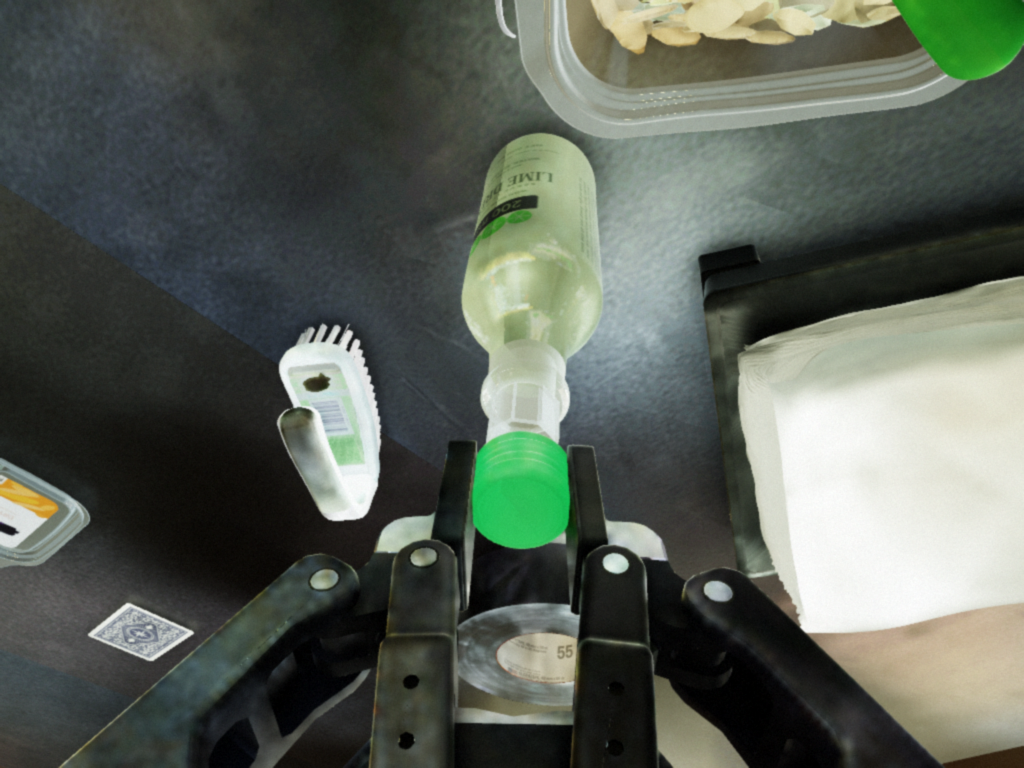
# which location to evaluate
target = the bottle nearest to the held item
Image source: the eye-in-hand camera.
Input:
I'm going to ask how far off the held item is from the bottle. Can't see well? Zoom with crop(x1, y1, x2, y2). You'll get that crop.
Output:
crop(440, 370, 630, 560)
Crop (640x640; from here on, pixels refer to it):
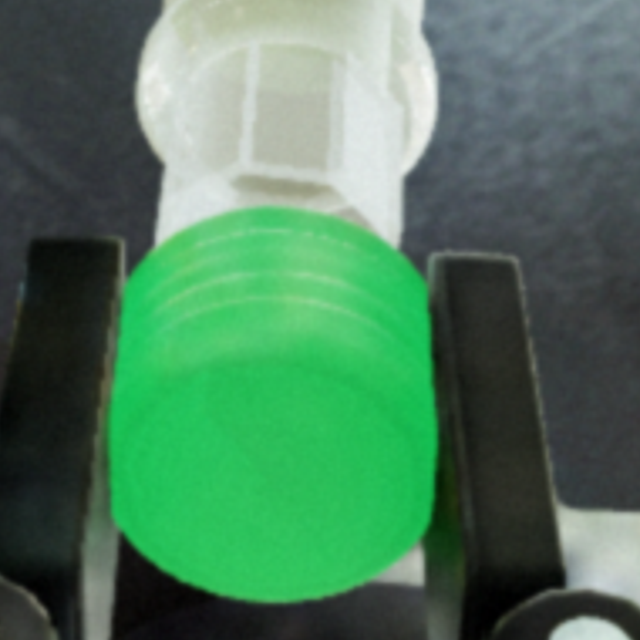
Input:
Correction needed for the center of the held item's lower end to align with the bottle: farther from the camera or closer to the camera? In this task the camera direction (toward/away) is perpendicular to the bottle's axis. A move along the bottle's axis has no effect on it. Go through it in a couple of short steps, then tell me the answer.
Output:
Leading end at (278, 328), bottle at (274, 251)
Gap along the axis ≈ 4.9 mm
Pushed straight on, it lands at (281, 282)
Its miss has a component of 30.6 px farther from the camera
Scale that way ≈ 8.7 px/mm
Offset = 30.6 / 8.7 = 3.5 mm
Final answer: closer
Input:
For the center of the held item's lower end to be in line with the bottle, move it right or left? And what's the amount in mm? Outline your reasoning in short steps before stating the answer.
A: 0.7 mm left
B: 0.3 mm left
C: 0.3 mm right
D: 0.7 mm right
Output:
Leading end at (278, 328), bottle at (274, 251)
Gap along the axis ≈ 4.9 mm
Pushed straight on, it lands at (281, 282)
Its miss has a component of 8.6 px right
Scale that way ≈ 12.66 px/mm
Offset = 8.6 / 12.66 = 0.7 mm
Final answer: A
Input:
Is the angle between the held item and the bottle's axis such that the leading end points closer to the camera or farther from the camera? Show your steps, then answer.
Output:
If it were straight, the held item would be seen about 48° from end-on
It's seen about 37° from end-on
Its back end leans 48 - 37 = 11° closer to the camera, so its leading end points farther from the camera
Final answer: farther
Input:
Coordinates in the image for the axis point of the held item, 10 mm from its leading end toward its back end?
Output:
(273, 410)
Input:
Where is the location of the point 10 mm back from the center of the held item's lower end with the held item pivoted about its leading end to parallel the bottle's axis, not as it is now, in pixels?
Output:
(271, 429)
